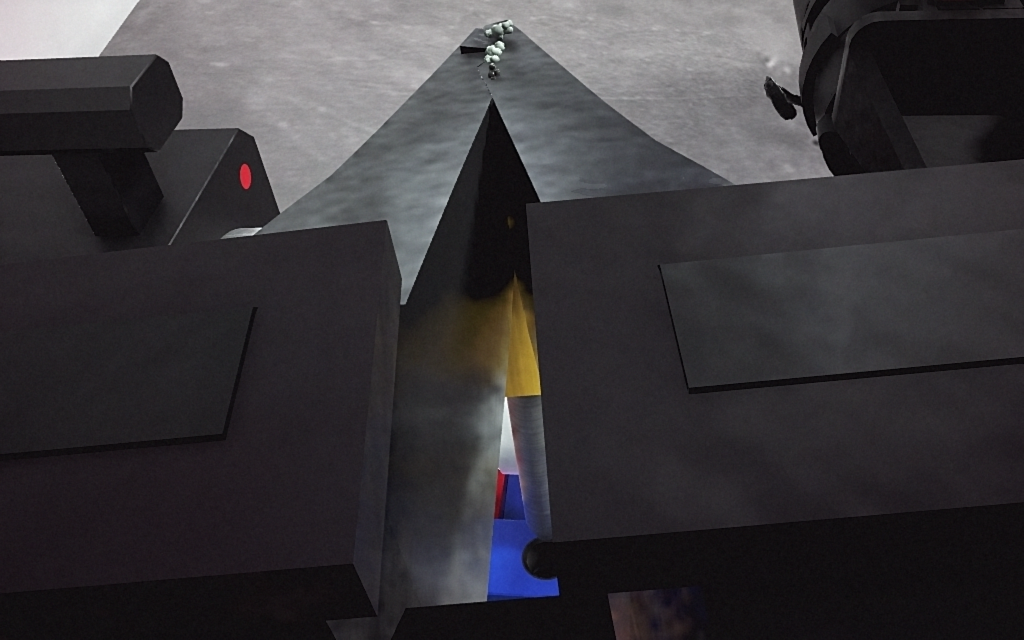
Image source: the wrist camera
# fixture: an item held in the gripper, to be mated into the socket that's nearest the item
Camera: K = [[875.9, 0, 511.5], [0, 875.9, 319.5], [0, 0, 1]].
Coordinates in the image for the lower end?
[546, 531]
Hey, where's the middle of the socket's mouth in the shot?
[546, 557]
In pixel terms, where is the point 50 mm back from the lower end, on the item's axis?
[525, 363]
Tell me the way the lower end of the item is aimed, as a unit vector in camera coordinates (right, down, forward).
[0.09, 0.67, 0.74]
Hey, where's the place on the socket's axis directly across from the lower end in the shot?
[545, 549]
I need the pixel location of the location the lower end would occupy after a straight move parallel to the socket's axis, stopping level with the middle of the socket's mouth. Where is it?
[546, 538]
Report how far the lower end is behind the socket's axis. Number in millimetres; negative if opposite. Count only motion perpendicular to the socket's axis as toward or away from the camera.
4.0
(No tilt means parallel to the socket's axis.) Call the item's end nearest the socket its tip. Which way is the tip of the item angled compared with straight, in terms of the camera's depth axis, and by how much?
Away from the camera, 4°
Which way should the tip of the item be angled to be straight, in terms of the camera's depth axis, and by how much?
Toward the camera, 4°
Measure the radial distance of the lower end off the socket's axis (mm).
4.0 mm
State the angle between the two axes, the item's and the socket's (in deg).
4°
